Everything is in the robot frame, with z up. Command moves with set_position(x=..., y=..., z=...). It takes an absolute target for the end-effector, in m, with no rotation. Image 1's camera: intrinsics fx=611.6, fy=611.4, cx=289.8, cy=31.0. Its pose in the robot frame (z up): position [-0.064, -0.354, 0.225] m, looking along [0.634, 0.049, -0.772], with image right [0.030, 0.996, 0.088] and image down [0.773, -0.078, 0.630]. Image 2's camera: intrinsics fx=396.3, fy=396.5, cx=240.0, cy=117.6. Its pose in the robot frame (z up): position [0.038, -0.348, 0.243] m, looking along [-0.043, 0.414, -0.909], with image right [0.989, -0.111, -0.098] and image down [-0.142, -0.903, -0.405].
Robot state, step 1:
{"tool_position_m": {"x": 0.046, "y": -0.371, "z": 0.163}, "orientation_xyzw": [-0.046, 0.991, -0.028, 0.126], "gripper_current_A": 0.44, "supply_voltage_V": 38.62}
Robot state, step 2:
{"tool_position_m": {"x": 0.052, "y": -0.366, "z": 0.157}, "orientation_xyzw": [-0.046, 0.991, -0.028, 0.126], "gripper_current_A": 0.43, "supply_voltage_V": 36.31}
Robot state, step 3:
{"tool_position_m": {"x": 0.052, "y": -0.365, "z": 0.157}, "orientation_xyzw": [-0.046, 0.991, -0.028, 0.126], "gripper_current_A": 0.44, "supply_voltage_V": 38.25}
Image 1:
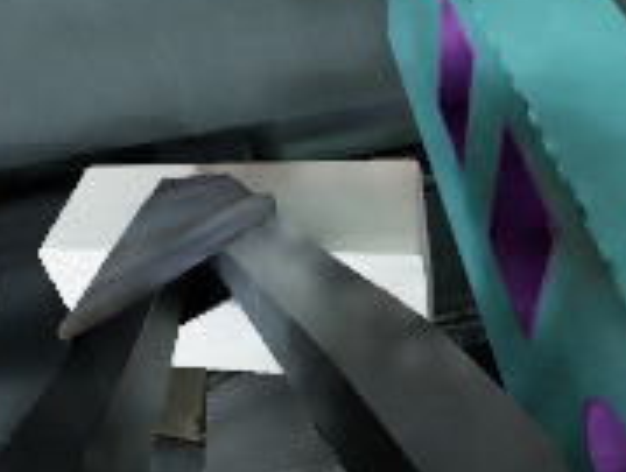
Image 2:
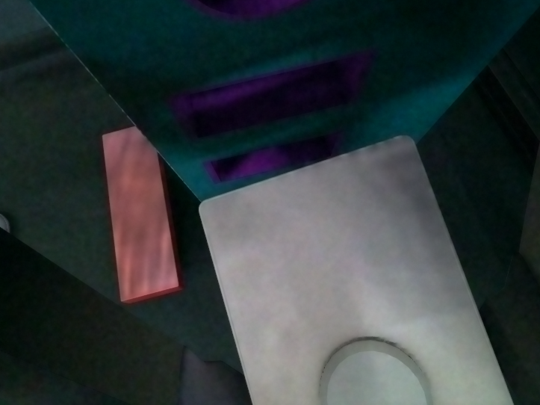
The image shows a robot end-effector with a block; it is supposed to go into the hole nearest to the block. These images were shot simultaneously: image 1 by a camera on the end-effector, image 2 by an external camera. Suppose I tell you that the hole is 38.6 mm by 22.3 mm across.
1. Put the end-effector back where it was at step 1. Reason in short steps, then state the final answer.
Now at {"x": 0.052, "y": -0.365, "z": 0.157}
Move by {"x": -0.006, "y": -0.006, "z": 0.006}
x: 0.052 - 0.006 = 0.046
y: -0.365 - 0.006 = -0.371
z: 0.157 + 0.006 = 0.163
So: set_position(x=0.046, y=-0.371, z=0.163)
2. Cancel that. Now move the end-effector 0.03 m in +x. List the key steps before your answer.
Now at {"x": 0.052, "y": -0.365, "z": 0.157}
Move by {"x": 0.030, "y": 0.000, "z": 0.000}
x: 0.052 + 0.030 = 0.082
y: -0.365 + 0.000 = -0.365
z: 0.157 + 0.000 = 0.157
So: set_position(x=0.082, y=-0.365, z=0.157)
